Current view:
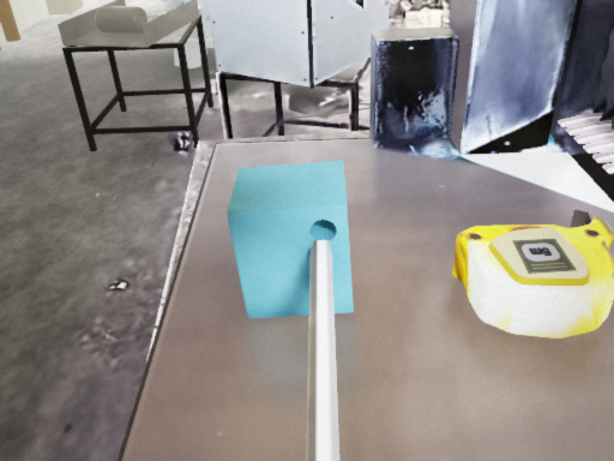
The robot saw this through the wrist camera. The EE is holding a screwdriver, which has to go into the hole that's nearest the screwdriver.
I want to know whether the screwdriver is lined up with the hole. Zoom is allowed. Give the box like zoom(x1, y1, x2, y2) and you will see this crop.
zoom(260, 190, 380, 310)
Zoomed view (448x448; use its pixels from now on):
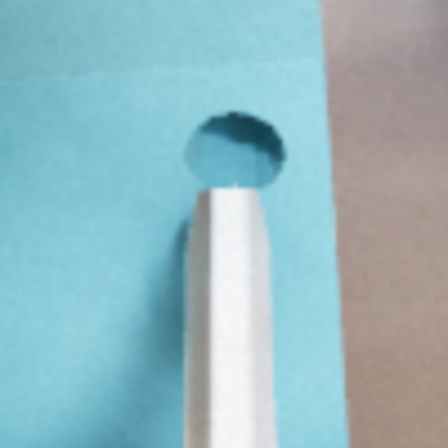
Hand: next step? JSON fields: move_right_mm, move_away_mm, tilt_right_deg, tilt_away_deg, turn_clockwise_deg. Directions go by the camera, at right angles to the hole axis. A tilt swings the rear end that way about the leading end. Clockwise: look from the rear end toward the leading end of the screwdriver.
{"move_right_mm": 0.7, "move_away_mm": -3.8, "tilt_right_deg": 1, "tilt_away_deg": 2, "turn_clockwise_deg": 0}
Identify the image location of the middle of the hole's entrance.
(233, 154)
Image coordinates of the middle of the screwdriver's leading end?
(227, 190)
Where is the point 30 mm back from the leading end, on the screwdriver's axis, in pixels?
(224, 371)
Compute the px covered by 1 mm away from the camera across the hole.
8.4
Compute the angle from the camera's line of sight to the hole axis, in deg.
33.0°
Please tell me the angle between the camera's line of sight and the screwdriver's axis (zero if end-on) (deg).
32.1°
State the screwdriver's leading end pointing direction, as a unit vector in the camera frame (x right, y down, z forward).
[0.03, -0.52, 0.86]
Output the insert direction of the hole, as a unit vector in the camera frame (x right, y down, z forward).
[0.02, -0.54, 0.84]
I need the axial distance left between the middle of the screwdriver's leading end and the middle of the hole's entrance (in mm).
1 mm
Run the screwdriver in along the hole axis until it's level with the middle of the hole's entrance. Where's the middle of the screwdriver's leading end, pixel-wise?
(227, 186)
